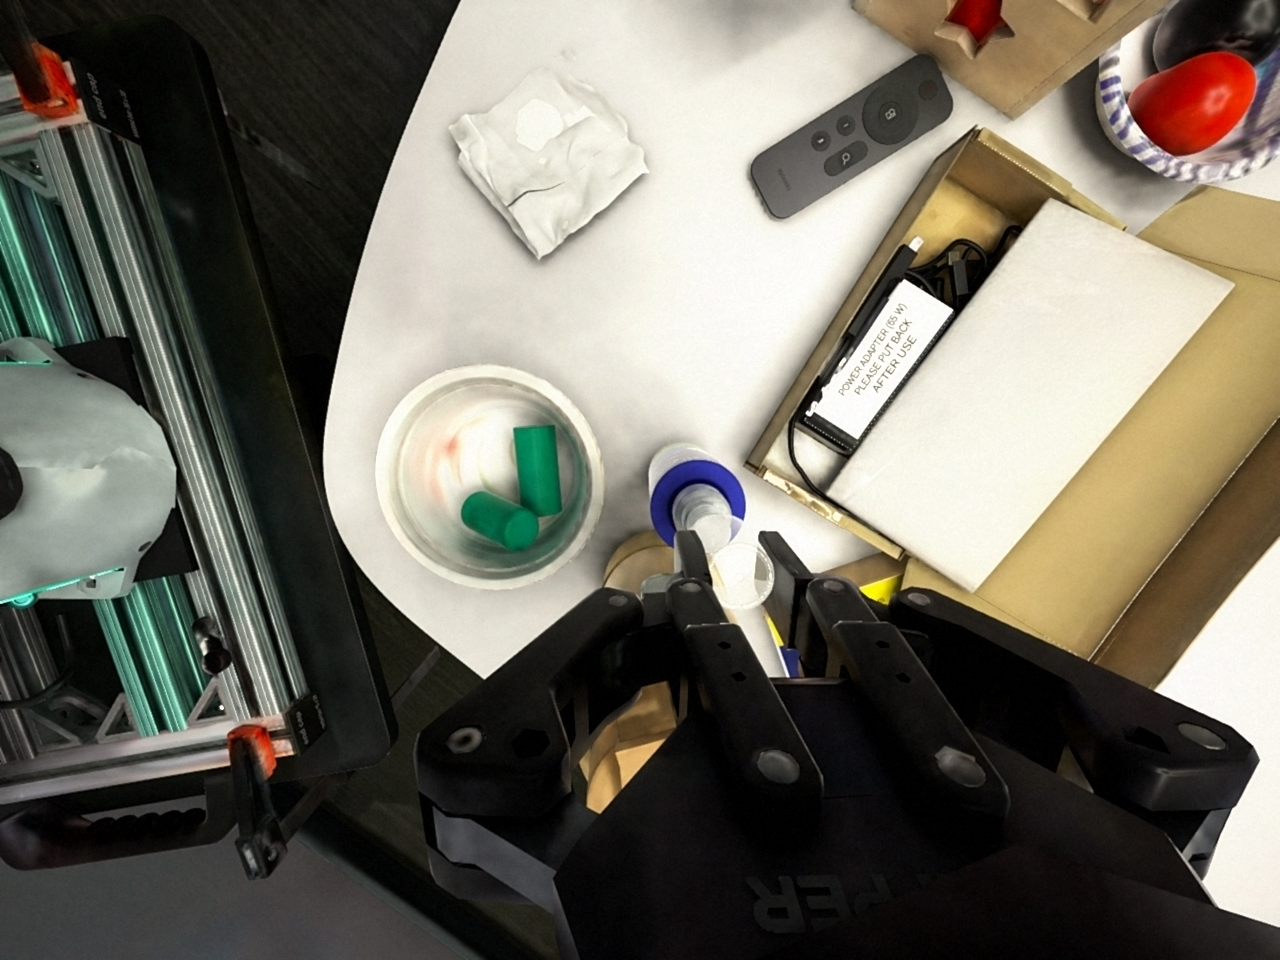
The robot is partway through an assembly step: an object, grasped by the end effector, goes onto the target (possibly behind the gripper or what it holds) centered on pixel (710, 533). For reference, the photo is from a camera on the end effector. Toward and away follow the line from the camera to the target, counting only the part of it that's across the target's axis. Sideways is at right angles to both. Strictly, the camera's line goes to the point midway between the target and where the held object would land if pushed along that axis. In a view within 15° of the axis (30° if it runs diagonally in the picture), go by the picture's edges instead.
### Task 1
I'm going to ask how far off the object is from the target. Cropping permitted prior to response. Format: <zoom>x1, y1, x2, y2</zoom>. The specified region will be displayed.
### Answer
<zoom>640, 480, 790, 630</zoom>
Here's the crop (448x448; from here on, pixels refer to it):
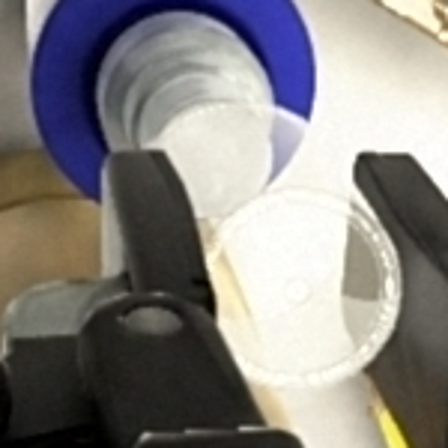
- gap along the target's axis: 31.6 mm
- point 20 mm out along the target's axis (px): (231, 199)
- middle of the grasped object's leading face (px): (237, 212)
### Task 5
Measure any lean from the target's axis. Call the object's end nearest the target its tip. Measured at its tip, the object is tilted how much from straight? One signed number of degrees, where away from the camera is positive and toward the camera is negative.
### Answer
+2°
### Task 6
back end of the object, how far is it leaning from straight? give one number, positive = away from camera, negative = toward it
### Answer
-2°
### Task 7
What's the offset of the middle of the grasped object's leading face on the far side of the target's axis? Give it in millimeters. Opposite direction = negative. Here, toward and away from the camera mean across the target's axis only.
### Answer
-2.0
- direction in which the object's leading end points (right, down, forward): [-0.02, -0.10, 0.99]
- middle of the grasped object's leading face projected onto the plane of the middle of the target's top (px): (205, 147)
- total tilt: 4°
